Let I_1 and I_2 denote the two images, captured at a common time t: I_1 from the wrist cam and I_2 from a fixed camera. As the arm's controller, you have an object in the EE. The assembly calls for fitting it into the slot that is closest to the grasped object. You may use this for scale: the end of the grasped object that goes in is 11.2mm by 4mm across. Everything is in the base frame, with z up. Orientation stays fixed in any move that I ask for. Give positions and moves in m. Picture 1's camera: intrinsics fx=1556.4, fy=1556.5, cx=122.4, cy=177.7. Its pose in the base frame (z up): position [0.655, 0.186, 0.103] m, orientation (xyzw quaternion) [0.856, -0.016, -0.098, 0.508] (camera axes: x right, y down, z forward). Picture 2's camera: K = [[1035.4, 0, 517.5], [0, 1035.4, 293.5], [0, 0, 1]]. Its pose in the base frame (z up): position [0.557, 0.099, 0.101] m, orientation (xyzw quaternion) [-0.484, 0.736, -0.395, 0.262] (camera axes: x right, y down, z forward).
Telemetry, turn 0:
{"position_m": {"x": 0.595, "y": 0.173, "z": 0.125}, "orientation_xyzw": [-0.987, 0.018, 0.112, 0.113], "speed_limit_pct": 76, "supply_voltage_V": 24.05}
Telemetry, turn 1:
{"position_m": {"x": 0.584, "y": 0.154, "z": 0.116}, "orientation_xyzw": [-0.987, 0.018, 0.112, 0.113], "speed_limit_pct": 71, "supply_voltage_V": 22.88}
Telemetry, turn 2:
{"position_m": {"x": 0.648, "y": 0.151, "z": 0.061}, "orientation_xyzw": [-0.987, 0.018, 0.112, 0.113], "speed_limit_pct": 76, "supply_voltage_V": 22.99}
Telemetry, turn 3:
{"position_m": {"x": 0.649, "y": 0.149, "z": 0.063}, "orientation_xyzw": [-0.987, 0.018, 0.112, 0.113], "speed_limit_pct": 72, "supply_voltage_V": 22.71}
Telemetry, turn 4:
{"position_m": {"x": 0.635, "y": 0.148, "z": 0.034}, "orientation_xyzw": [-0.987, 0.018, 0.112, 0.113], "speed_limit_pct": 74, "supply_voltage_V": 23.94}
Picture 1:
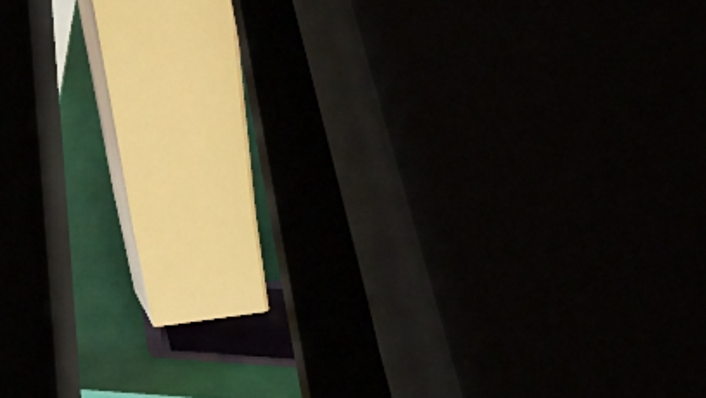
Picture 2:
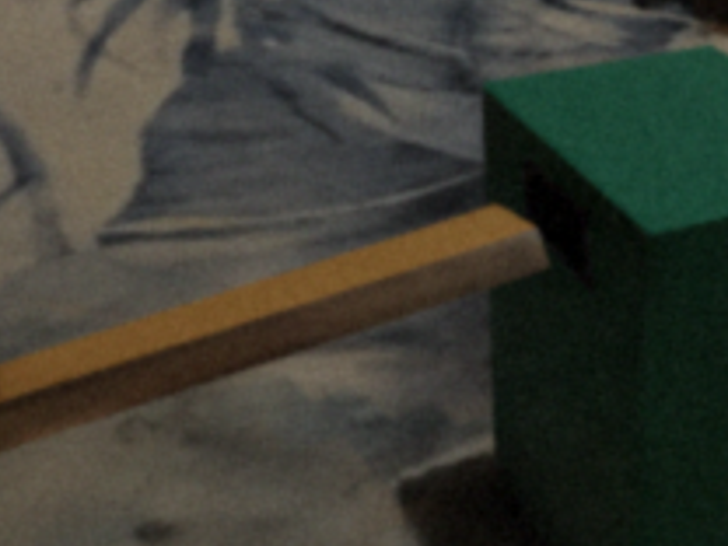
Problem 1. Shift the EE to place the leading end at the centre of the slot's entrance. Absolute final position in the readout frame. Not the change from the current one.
{"x": 0.637, "y": 0.144, "z": 0.033}
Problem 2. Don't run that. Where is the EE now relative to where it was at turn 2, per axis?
{"x": -0.013, "y": -0.003, "z": -0.027}
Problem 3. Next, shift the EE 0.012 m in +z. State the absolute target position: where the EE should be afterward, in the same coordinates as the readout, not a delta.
{"x": 0.635, "y": 0.148, "z": 0.046}
